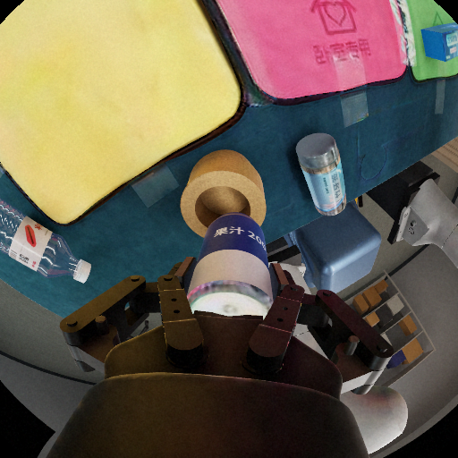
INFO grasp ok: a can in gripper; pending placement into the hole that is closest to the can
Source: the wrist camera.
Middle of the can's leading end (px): [235, 234]
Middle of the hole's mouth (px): [222, 210]
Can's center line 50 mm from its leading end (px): [232, 267]
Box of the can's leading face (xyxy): [210, 212, 260, 255]
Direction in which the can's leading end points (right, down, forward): [0.06, -0.48, 0.87]
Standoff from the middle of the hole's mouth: 18.3 mm
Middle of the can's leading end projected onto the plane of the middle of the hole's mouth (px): [235, 223]

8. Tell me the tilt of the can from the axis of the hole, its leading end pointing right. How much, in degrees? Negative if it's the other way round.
1

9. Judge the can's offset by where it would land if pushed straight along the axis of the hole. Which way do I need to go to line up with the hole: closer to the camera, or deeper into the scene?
Closer to the camera.

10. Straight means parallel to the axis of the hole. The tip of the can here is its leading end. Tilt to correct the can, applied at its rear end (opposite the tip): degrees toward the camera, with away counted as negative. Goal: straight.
-10°

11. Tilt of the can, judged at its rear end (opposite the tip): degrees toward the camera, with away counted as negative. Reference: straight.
10°

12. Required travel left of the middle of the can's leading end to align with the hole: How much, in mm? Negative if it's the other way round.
14.9

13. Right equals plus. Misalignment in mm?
14.9 mm
